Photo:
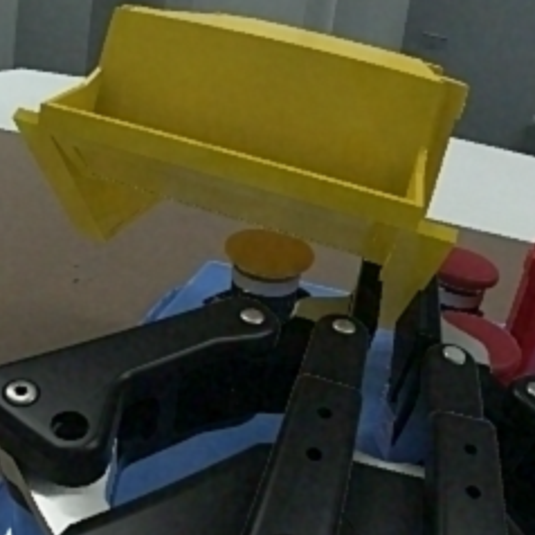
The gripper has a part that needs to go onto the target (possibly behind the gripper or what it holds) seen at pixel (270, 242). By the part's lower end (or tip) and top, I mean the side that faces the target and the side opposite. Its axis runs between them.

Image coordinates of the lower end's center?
(275, 212)

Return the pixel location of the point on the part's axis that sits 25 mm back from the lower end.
(287, 158)

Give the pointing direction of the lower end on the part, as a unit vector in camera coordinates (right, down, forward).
[-0.22, 0.92, 0.32]

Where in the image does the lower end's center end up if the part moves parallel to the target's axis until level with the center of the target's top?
(271, 237)

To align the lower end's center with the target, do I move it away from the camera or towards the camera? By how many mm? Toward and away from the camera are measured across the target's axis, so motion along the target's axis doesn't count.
Hard to tell from this view: somewhere between 14.0 mm towards and 3.0 mm towards. I'd look again from closer, or from another side.

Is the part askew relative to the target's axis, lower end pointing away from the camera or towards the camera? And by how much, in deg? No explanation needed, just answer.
1° away

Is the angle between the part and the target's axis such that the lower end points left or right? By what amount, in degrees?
4° left

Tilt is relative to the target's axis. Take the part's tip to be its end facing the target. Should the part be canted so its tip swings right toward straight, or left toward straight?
Right

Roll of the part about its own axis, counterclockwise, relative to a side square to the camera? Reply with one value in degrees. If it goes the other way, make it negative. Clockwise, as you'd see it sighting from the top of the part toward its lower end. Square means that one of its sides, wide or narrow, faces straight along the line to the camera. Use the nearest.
-8

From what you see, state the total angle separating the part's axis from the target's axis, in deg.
4
